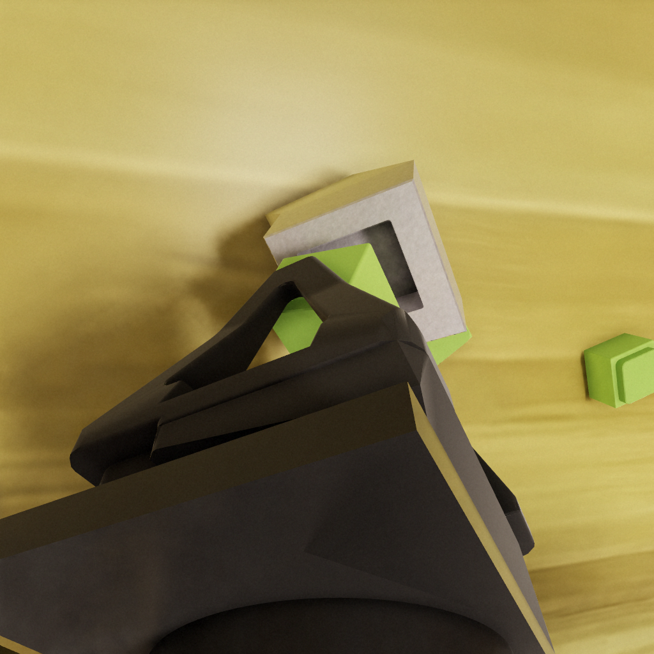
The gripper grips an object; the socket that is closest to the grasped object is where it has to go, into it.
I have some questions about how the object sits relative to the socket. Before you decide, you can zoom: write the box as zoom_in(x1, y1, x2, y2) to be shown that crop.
zoom_in(220, 150, 460, 390)
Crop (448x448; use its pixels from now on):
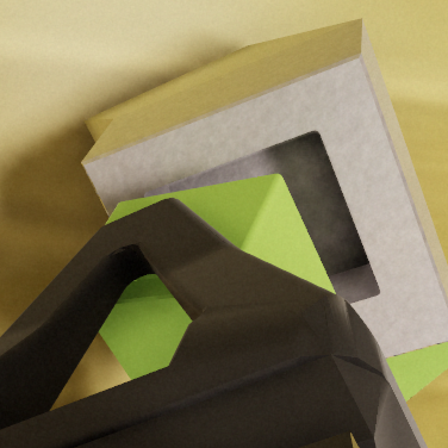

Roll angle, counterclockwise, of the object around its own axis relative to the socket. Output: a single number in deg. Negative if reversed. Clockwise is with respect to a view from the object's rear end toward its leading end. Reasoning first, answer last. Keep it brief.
Across its leading end, its midline runs from (157, 270) to (316, 249)
Matched to the socket, that would run from (159, 272) to (315, 247)
So it's rolled about 2° clockwise
Answer: -2

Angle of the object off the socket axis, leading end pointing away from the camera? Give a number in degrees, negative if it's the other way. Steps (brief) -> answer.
Leading end at (233, 260)
10 mm back along its center line: (214, 299)
If it were straight, that would be at (225, 287)
The difference has a component of 16.3 px away from the camera
At about 5.27 px/mm, that's 16.3 / 5.27 = 3.1 mm
Its rear end leans asin(3.1 / 10) = 18° that way, so its leading end points towards the camera
Answer: -18

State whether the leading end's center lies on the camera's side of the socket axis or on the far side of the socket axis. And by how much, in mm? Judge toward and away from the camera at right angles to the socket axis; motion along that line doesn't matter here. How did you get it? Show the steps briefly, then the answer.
Leading end at (233, 260), socket at (263, 244)
Gap along the axis ≈ 10.7 mm
Pushed straight in, it lands at (240, 234)
Its miss has a component of 3.9 px towards the camera
Scale that way ≈ 4.94 px/mm
Offset = 3.9 / 4.94 = 0.8 mm
Answer: 0.8 mm to the camera's side

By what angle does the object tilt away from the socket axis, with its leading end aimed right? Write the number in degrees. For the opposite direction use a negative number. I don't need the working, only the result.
8

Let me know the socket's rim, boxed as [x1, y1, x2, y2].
[142, 128, 381, 343]

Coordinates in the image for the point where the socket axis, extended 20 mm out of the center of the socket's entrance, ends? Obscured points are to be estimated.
(251, 296)

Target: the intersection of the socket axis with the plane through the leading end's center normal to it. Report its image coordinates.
(257, 270)
